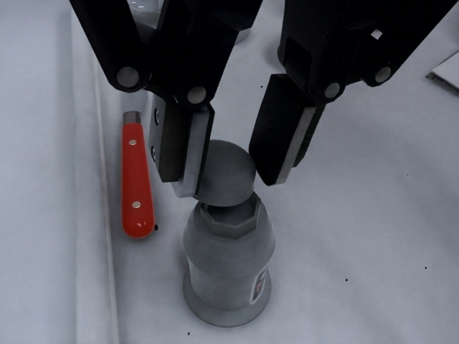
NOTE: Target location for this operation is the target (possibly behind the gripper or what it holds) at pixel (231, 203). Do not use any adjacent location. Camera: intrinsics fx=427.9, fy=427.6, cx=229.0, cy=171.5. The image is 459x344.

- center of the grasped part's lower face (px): [216, 178]
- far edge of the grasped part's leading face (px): [217, 154]
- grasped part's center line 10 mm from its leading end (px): [221, 159]
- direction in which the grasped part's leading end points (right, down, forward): [-0.20, 0.74, 0.64]
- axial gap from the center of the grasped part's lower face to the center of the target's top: 6.1 mm
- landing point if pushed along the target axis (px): [216, 188]
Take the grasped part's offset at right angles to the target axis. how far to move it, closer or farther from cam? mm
closer, 7.2 mm
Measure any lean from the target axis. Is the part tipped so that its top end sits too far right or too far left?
right
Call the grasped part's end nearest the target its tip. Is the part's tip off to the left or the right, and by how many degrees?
The left, 10°
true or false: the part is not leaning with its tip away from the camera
true
